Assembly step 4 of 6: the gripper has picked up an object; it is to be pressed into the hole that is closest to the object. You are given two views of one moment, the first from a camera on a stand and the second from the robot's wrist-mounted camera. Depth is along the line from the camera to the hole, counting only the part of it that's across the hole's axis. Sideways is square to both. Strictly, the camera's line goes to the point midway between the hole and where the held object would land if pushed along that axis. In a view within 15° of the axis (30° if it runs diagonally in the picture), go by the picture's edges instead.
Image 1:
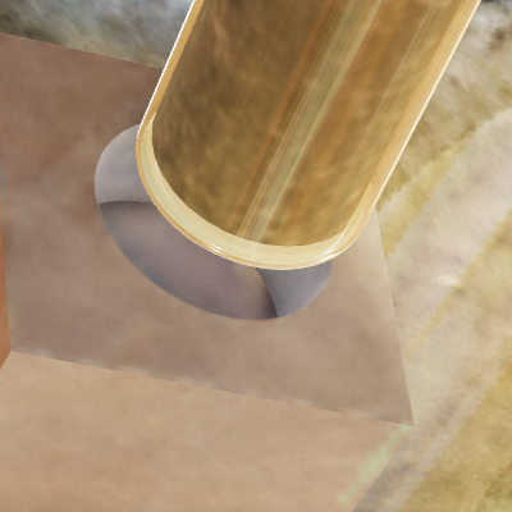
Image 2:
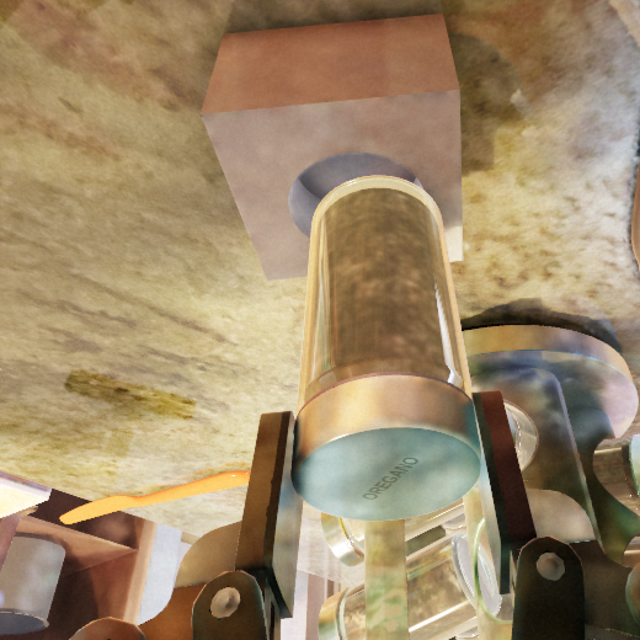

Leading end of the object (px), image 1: (248, 183)
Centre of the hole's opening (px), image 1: (214, 217)
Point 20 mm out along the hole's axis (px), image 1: (260, 144)
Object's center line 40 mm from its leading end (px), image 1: (321, 28)
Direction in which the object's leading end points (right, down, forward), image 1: [-0.29, 0.64, 0.71]
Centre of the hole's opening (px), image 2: (358, 206)
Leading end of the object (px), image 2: (377, 224)
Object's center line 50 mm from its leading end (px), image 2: (382, 337)
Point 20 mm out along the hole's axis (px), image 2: (358, 249)
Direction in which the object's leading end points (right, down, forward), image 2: [-0.10, -0.66, 0.75]
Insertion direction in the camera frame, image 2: [-0.09, -0.73, 0.68]
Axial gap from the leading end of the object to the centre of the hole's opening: 4 mm
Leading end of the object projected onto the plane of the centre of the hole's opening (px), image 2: (377, 216)
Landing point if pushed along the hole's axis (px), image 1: (239, 198)
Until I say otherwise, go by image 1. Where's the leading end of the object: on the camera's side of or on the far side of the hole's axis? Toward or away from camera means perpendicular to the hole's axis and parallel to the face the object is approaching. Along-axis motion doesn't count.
Far side
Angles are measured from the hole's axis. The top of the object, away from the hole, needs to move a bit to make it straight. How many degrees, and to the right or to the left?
5.2° to the right
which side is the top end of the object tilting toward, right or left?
left
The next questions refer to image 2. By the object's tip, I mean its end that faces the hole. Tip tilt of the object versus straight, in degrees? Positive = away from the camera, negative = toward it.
+5.7°
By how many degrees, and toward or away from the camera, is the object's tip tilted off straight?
5.7 degrees, away from the camera.
